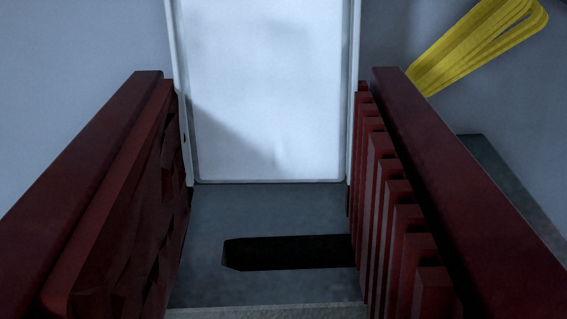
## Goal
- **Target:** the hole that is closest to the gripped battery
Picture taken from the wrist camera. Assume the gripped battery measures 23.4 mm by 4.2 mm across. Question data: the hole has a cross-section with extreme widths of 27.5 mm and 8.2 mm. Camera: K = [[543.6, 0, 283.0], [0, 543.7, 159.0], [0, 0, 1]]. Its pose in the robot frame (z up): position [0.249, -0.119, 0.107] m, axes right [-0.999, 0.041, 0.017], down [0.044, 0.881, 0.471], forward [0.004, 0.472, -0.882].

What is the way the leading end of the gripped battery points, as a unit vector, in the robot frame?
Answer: [0.02, 1.00, 0.01]
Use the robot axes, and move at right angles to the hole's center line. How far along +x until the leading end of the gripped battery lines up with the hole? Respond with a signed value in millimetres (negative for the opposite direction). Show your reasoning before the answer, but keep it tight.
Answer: Move right ≈ 5.8 mm, along [-1.00, 0.00, 0.01]
Move to the far side ≈ -0.1 mm, along [-0.01, 0.00, -1.00]
x: 5.8 × -1.0 + -0.1 × -0.01 = -5.8 mm
=> -5.8
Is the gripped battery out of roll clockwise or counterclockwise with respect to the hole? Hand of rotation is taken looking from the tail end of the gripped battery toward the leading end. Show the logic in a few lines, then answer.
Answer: Across its leading end, its midline runs from (188,183) to (353,182)
Matched to the hole, that would run from (187,185) to (352,180)
So it's rolled about 2° clockwise
=> clockwise
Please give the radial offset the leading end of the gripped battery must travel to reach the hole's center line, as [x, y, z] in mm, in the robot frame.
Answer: [-5.8, 0.0, 0.2]
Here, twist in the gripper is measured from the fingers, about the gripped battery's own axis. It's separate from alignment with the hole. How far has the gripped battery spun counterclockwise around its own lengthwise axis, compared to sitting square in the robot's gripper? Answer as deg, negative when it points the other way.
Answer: -2
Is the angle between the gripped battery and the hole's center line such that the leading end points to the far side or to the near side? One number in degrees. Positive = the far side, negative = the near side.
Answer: -1
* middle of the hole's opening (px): (312,251)
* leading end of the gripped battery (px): (270,183)
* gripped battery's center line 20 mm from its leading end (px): (264,43)
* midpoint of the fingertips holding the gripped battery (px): (269,145)
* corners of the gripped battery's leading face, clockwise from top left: (190,177), (352,175), (354,189), (185,190)
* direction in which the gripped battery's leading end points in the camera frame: [0.03, 0.89, 0.46]
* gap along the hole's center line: 12.2 mm
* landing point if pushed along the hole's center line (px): (274,252)
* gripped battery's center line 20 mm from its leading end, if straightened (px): (262,44)
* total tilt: 1°
